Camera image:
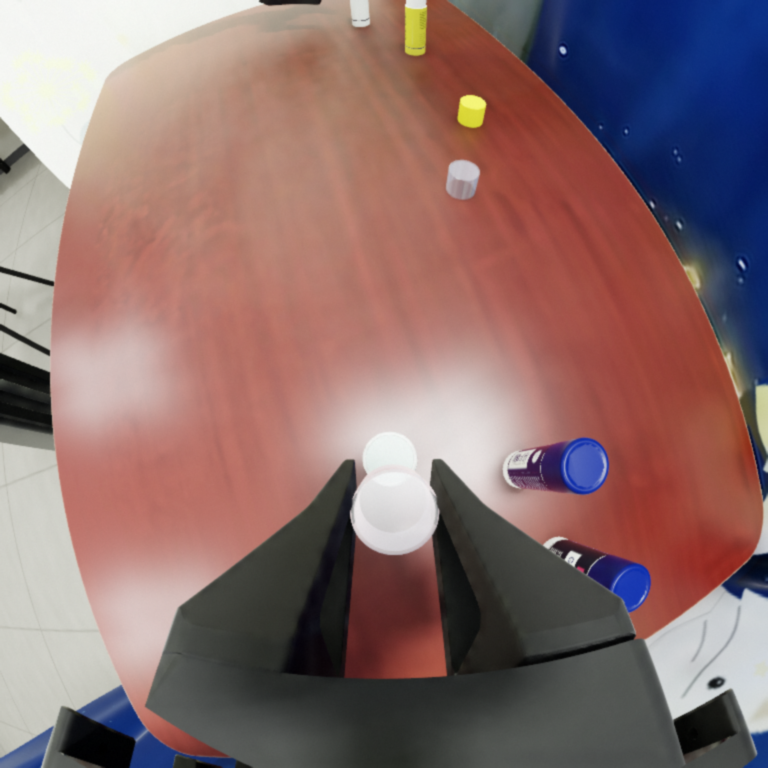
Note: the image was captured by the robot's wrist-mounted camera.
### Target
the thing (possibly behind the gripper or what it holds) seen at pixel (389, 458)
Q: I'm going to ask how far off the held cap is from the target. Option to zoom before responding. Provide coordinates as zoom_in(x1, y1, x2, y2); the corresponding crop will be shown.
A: zoom_in(270, 390, 500, 620)
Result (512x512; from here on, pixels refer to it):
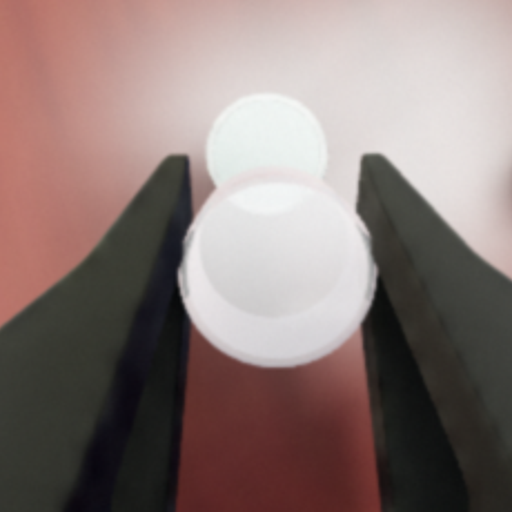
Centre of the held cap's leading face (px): (273, 245)
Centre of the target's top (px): (266, 152)
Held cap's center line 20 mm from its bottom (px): (277, 268)
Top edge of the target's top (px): (266, 92)
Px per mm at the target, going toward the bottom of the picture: 5.4
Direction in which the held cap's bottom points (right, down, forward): [0.00, 0.15, 0.99]
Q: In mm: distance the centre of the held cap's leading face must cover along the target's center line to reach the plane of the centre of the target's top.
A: Can't tell exactly from nearly end-on: about 22 to 39 mm. A side view would settle it.
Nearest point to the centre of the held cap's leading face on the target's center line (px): (263, 147)
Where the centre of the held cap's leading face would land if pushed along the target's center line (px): (275, 235)
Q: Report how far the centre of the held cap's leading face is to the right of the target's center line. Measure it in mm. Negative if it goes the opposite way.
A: +1.6
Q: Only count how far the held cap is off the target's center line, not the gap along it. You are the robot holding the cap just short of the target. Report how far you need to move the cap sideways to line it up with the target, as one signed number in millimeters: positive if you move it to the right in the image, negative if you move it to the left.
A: -1.6 mm
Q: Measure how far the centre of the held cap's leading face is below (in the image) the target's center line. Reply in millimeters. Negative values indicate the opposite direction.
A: +15.3
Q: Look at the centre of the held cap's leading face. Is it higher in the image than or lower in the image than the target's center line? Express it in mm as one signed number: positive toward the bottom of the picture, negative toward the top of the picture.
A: +15.3
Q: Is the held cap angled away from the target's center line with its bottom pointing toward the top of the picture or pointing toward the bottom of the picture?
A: Up
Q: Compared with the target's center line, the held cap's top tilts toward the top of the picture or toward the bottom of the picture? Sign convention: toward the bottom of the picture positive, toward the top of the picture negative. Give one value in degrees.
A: +4
